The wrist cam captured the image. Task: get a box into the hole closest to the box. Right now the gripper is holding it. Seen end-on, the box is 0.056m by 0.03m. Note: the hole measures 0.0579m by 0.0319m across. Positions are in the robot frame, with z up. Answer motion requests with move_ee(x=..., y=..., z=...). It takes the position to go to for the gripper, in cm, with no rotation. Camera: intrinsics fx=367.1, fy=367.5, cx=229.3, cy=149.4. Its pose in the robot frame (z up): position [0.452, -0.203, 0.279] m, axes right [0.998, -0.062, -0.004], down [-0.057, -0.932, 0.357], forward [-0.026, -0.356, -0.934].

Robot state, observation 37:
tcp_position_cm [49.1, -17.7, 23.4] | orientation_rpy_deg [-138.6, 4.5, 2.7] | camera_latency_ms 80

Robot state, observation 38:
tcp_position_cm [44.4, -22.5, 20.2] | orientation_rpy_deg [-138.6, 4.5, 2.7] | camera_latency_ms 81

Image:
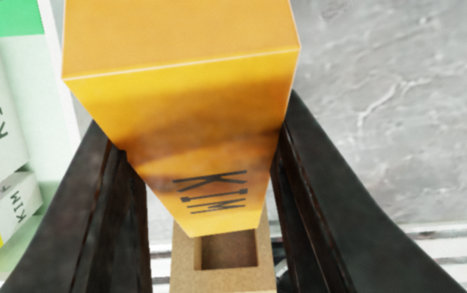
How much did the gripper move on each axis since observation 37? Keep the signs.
[-4.7, -4.8, -3.2]

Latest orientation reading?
[-138.6, 4.5, 2.7]

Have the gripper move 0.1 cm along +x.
move_ee(x=44.5, y=-22.5, z=20.2)
